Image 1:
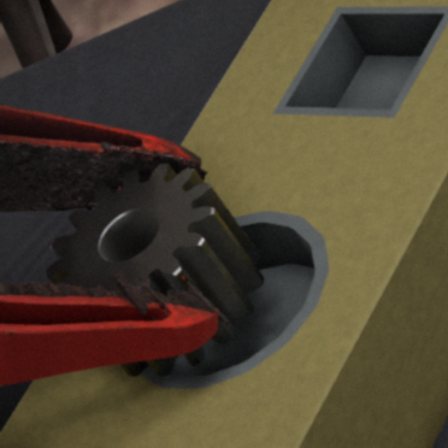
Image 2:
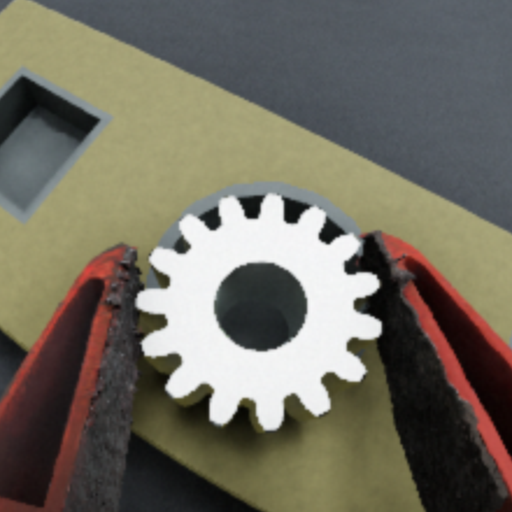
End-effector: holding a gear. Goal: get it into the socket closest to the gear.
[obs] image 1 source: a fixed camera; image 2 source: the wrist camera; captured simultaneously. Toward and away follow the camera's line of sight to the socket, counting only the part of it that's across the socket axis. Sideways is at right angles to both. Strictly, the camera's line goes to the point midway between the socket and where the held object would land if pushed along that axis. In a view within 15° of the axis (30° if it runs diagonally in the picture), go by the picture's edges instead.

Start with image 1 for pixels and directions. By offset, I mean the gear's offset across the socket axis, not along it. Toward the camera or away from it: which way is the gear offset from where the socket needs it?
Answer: Away

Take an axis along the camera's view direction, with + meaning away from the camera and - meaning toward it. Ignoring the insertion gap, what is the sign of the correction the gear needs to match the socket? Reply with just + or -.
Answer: -

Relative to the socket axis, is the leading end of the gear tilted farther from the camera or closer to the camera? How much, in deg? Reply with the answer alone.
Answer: farther, 1°
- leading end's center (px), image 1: (182, 304)
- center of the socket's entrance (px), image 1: (225, 297)
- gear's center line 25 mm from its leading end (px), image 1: (129, 235)
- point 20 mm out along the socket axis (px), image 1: (183, 240)
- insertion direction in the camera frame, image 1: [0.42, 0.67, 0.61]
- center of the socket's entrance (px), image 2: (264, 286)
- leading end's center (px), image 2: (253, 333)
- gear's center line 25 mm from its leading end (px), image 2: (260, 305)
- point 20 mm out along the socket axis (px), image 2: (269, 257)
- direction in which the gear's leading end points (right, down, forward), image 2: [0.03, 0.53, 0.85]
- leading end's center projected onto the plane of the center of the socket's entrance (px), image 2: (253, 334)
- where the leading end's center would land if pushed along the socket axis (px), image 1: (183, 306)
